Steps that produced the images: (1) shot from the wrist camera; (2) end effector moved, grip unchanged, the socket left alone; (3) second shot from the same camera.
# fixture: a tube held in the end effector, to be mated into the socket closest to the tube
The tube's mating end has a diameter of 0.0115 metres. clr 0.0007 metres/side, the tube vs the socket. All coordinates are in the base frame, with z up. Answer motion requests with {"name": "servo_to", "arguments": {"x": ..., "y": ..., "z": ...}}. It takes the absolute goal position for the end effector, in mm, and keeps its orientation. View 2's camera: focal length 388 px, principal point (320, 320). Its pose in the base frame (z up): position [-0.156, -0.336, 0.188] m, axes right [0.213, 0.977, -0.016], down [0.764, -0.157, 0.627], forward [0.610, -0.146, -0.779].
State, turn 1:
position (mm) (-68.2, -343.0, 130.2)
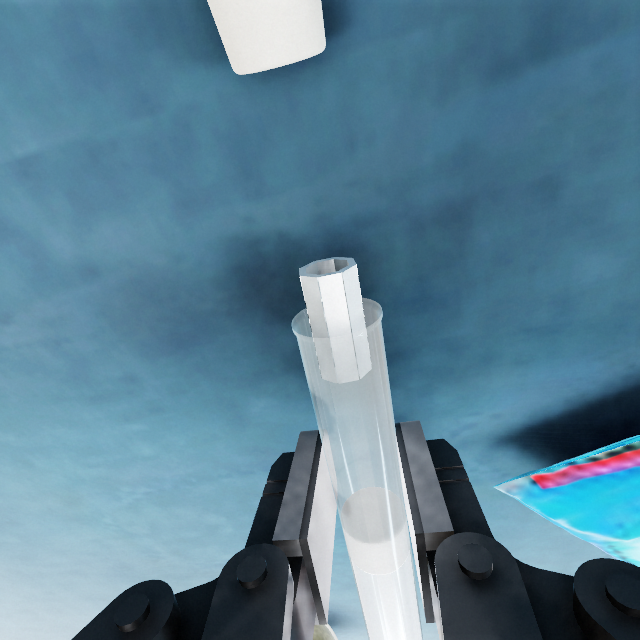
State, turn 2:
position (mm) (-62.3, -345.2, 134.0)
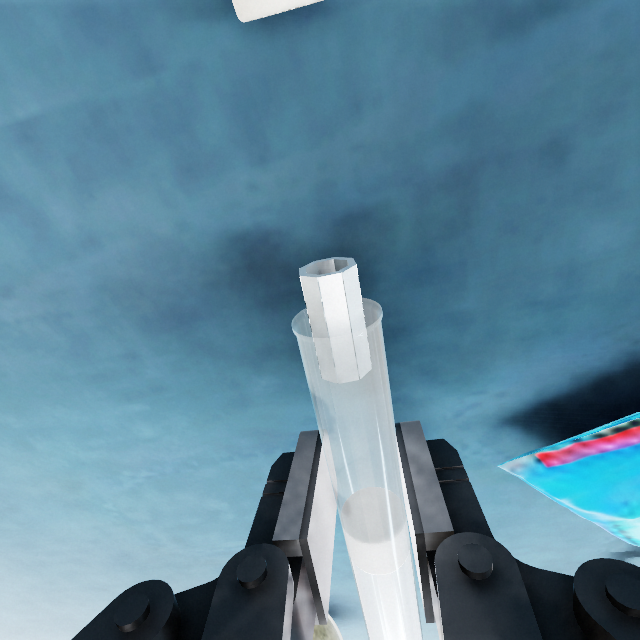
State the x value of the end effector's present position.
-62.3
